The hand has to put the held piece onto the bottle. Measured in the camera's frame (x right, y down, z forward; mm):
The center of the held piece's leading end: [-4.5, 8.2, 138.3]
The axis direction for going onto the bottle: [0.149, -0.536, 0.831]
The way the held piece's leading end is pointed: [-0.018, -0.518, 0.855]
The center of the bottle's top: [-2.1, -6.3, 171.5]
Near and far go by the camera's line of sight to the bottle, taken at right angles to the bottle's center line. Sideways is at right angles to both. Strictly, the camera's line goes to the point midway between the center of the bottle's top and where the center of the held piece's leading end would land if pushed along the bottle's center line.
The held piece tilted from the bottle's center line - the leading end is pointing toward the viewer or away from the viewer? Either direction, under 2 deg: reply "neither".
Away
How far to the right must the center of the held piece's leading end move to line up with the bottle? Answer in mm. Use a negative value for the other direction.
-1
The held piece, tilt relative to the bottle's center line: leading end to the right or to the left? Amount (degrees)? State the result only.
Left, 9 deg
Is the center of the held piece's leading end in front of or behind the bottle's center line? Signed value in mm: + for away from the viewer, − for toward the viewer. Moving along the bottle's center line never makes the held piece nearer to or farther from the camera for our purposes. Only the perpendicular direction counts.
-6
